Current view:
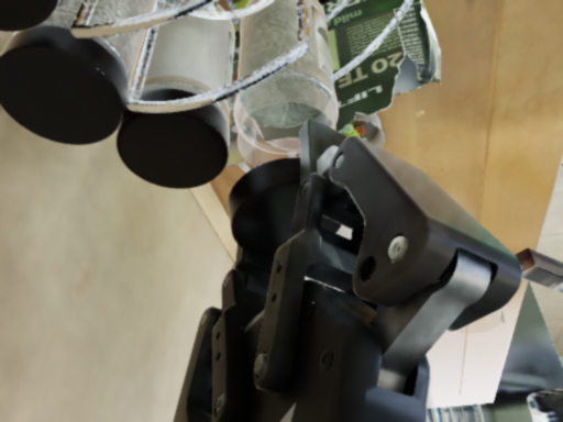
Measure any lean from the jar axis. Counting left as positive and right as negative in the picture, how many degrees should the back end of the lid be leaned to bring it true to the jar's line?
9.6°
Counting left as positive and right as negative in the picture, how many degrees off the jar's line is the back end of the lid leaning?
-9.6°
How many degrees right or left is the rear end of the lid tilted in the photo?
9.6° right.
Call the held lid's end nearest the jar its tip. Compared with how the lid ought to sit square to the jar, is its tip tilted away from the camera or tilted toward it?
Away from the camera
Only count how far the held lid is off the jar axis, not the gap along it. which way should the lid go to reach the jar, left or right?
right
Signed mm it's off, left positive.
2.0 mm
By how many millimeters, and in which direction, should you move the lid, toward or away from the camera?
13.2 mm toward the camera
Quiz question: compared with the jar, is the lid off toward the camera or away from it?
Away from it
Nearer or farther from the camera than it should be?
farther
